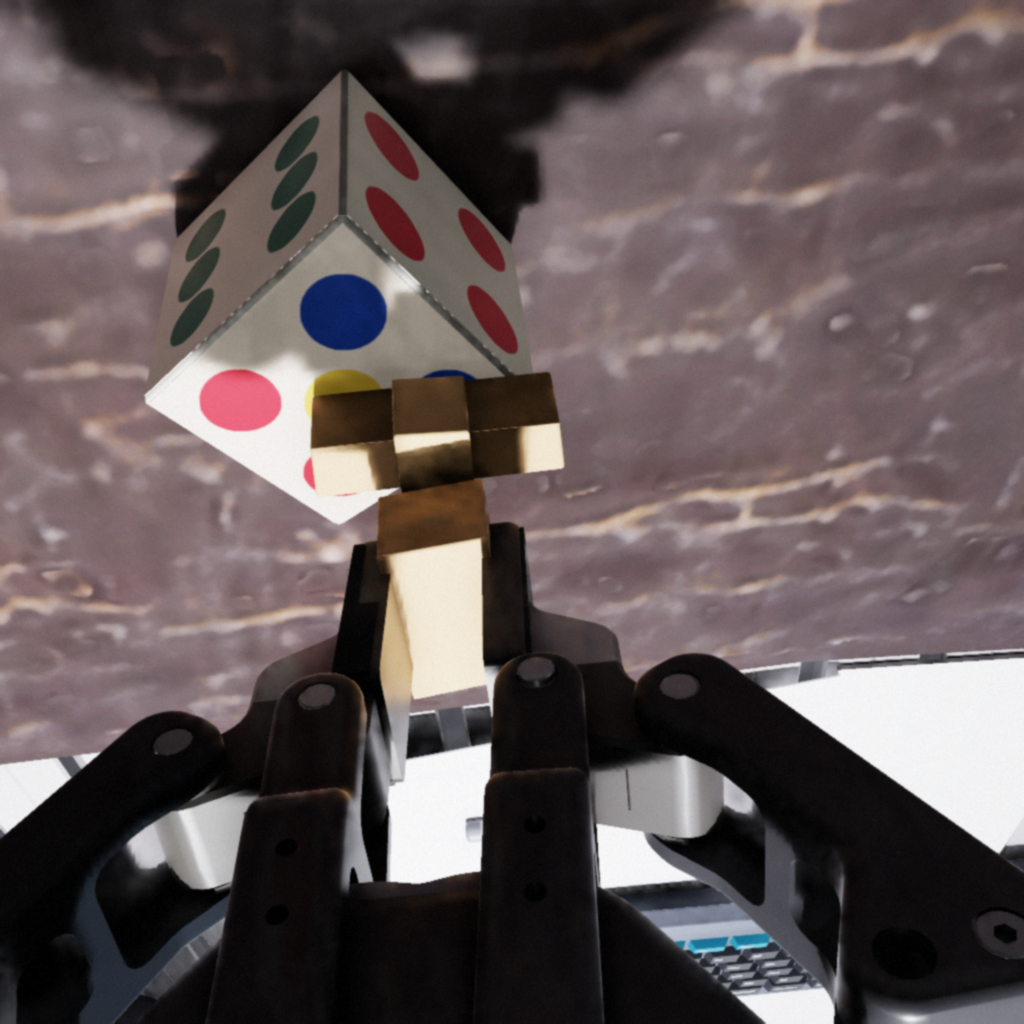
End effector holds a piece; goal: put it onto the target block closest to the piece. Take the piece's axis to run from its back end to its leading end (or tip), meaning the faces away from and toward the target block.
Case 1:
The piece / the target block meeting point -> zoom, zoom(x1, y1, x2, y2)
zoom(270, 300, 610, 640)
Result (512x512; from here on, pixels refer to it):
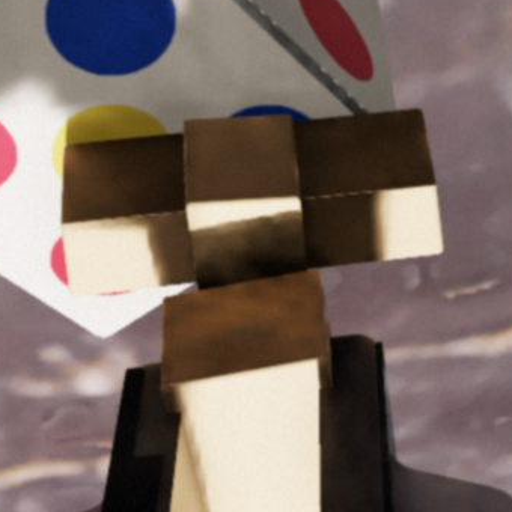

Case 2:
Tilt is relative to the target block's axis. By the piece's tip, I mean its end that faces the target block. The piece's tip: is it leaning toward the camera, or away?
away

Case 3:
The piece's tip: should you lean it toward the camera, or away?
toward

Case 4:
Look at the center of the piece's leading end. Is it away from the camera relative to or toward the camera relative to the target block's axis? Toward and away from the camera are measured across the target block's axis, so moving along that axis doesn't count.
away

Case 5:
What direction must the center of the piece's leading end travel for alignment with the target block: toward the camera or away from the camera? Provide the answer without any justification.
toward

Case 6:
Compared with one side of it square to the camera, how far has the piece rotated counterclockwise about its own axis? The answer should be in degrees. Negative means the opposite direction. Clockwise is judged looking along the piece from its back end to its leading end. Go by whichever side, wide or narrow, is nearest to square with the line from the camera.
7

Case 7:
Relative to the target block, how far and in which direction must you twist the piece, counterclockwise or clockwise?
Twist it 4° clockwise.

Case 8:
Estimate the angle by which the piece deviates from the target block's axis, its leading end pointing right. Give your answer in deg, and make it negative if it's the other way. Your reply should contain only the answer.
1

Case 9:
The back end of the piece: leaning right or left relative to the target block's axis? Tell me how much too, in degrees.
1° left

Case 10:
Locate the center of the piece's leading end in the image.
(264, 395)

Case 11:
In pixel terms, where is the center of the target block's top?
(259, 331)

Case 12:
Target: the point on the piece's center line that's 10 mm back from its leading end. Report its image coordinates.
(267, 457)

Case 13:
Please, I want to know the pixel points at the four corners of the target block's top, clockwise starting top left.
(181, 206), (302, 194), (325, 439), (221, 449)

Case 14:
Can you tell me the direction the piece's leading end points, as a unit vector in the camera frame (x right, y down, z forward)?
[-0.08, -0.66, 0.74]

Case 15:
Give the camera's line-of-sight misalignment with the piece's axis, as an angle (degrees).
44

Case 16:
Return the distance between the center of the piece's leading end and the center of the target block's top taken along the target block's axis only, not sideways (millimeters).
5.8

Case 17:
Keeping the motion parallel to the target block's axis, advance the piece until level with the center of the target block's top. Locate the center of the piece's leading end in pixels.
(261, 359)

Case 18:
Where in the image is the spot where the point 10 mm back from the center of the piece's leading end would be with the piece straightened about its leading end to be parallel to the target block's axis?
(269, 462)
